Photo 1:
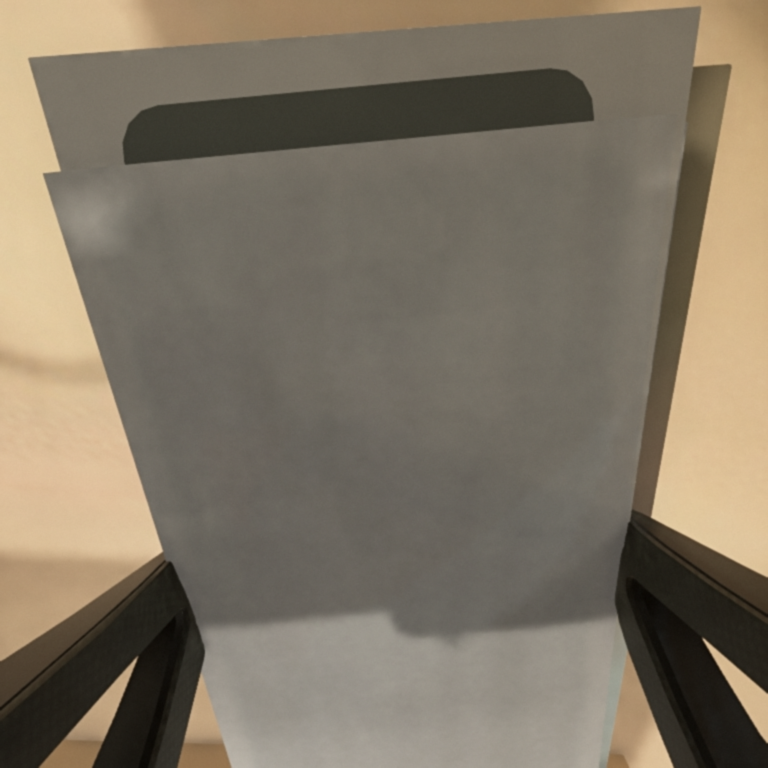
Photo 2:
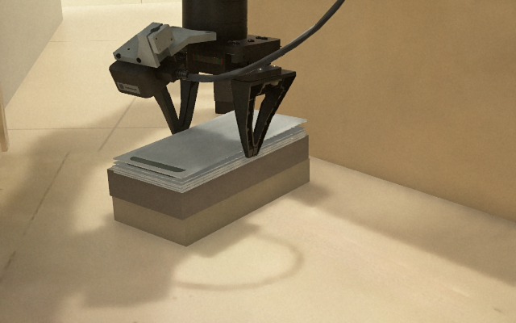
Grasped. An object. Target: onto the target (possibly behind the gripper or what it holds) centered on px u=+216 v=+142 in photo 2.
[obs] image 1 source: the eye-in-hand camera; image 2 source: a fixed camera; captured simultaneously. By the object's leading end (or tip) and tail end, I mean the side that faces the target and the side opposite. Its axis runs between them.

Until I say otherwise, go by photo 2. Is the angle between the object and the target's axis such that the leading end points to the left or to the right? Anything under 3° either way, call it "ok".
ok
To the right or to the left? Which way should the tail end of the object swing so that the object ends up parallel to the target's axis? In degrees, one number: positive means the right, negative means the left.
+1
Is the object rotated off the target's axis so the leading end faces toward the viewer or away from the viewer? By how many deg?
Away, 1°
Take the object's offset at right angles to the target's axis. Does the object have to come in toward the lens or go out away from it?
out
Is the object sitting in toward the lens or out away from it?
in
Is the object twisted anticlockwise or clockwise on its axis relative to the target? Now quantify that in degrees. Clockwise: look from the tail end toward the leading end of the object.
0°
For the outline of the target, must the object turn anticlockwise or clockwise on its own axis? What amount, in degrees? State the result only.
0°
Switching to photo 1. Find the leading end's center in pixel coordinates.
[405, 584]
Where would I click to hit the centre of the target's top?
[422, 579]
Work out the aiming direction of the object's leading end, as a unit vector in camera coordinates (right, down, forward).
[-0.03, -0.37, 0.93]
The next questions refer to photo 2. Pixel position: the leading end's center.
[215, 139]
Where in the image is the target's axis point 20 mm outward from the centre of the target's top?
[215, 122]
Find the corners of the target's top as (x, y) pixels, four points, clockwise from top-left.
[115, 159], [239, 113], [305, 126], [185, 180]
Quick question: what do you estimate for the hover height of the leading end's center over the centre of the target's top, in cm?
0.51 cm
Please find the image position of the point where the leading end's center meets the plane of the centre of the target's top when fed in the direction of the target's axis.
[215, 144]
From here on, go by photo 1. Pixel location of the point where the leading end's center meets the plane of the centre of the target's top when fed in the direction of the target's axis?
[403, 564]
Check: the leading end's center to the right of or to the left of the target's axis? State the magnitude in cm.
Left, 0.34 cm
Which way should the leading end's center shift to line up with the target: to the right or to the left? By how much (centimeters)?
Right, 0.34 cm
